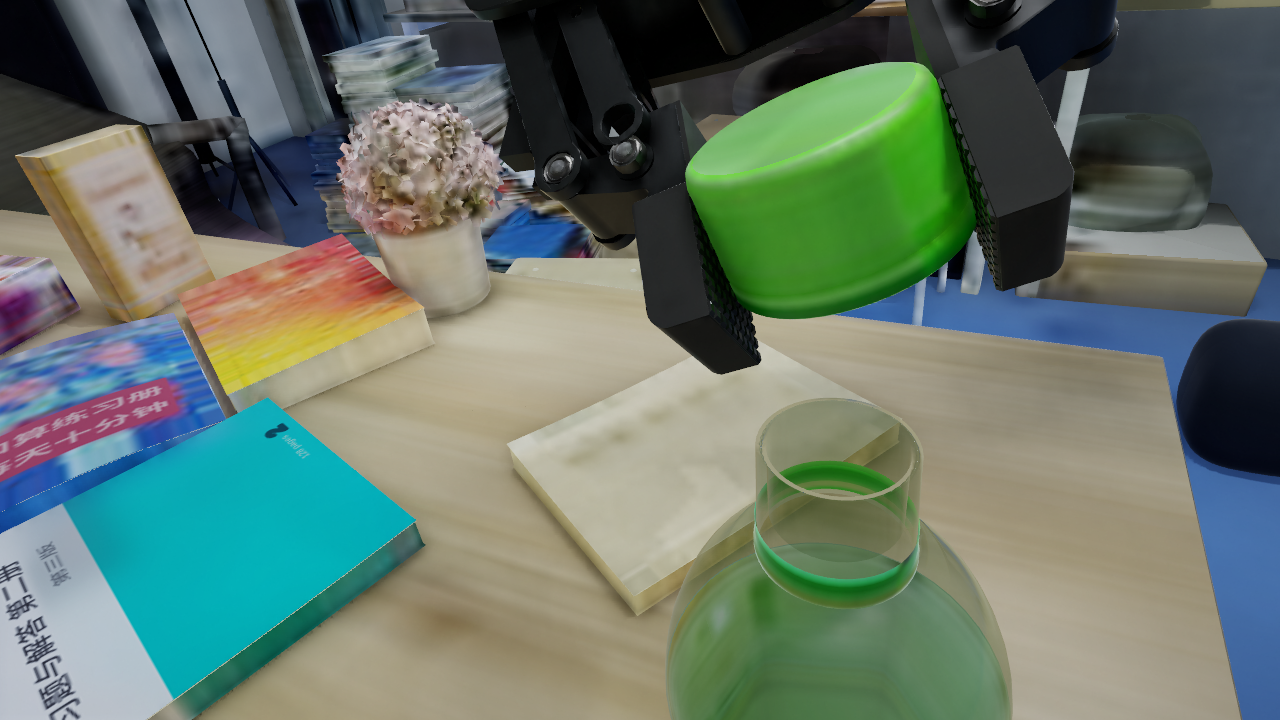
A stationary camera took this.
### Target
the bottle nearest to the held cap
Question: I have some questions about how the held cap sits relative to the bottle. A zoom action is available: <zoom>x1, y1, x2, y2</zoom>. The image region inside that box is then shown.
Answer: <zoom>590, 30, 1160, 600</zoom>
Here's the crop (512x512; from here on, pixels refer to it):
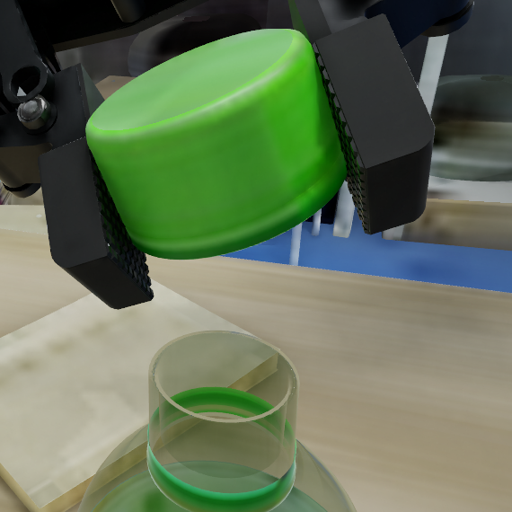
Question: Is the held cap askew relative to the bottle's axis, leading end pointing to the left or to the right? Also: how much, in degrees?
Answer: right, 20°
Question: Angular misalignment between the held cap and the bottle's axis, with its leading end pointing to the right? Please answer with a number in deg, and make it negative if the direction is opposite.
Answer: 20
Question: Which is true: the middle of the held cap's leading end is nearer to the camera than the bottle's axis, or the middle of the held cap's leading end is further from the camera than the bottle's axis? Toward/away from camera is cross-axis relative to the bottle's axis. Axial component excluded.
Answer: nearer
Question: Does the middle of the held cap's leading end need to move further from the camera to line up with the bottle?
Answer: yes
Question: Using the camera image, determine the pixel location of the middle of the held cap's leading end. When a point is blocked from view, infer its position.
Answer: [231, 197]
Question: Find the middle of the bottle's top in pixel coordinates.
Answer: [222, 374]
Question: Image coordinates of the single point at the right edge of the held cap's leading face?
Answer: [348, 163]
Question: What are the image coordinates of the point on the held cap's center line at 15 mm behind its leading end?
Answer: [196, 98]
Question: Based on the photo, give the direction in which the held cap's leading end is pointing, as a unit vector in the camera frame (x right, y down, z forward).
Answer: [0.43, 0.78, 0.45]
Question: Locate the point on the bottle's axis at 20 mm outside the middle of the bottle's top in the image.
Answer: [228, 274]
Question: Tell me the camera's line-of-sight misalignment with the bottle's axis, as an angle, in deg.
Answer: 49°
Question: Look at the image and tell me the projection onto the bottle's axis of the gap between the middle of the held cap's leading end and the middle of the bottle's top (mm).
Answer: 33.8 mm
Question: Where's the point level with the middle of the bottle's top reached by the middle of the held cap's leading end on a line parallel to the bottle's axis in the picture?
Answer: [219, 380]
